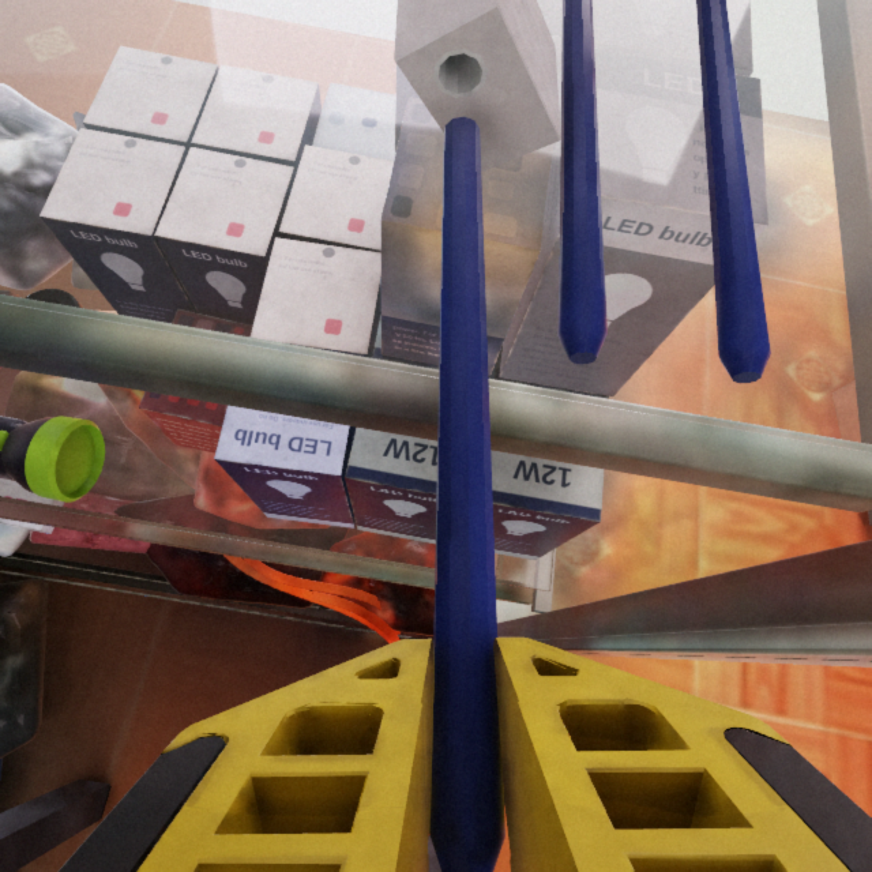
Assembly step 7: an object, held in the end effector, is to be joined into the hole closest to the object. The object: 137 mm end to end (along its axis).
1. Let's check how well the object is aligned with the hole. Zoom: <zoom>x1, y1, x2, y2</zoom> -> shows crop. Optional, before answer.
<zoom>300, 0, 600, 300</zoom>
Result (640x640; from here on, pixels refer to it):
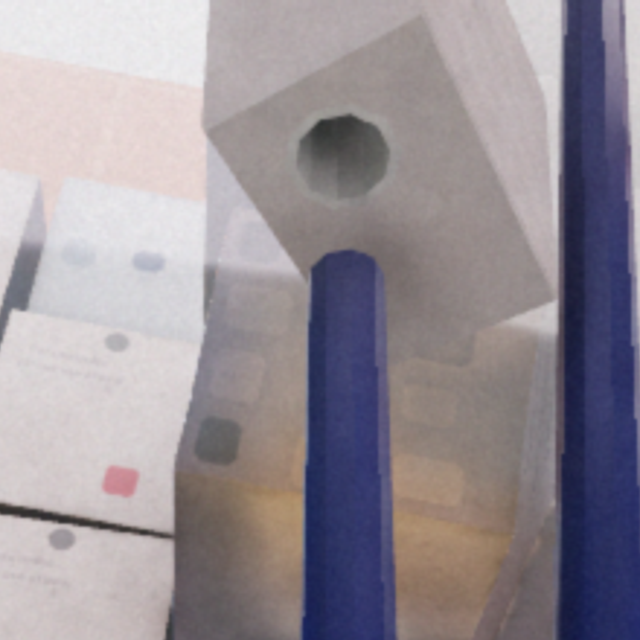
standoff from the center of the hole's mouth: 9.5 mm
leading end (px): [345, 281]

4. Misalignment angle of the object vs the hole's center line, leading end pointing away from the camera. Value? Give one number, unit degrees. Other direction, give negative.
1
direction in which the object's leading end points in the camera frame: [0.01, -0.94, 0.35]
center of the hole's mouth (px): [342, 158]
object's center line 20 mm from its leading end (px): [346, 437]
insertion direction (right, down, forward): [0.02, -0.94, 0.34]

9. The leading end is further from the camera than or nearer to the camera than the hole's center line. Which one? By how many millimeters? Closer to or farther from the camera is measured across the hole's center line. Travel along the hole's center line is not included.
6.2 mm further

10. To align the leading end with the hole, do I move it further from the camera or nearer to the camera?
nearer
